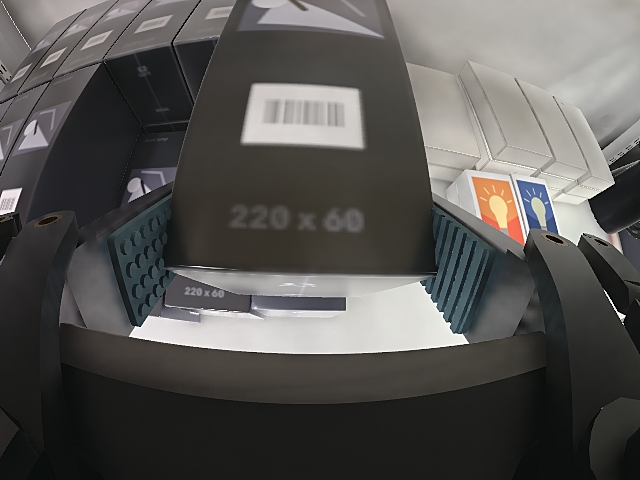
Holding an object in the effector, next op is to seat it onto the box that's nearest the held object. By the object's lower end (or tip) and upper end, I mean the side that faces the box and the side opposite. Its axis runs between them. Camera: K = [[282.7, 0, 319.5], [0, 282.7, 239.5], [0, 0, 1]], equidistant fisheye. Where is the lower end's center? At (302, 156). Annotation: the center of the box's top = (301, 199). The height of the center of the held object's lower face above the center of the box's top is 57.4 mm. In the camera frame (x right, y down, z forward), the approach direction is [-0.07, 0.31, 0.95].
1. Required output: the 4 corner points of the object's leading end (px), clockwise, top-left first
(264, 66), (349, 70), (358, 297), (235, 294)

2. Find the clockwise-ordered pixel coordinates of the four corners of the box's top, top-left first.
(268, 118), (341, 120), (346, 311), (250, 309)

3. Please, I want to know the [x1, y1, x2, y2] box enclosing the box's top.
[250, 118, 346, 311]

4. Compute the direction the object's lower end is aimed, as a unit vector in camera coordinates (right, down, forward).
[-0.09, 0.25, 0.96]

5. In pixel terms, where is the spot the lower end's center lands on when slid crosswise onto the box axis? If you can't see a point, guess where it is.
(302, 161)

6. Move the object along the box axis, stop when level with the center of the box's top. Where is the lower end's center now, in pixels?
(301, 194)

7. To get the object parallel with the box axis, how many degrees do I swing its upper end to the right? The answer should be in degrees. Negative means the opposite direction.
-1

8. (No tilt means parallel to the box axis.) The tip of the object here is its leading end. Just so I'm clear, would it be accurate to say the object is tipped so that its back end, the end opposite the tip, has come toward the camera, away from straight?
Yes

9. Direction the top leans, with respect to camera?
Toward the camera.

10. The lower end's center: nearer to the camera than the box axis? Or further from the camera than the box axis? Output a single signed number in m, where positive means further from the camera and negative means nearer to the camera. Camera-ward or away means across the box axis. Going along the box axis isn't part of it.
0.0046

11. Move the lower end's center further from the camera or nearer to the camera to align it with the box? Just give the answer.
Nearer

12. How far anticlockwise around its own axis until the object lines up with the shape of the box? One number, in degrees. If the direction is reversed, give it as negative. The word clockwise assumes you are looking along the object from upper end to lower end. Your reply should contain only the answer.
0
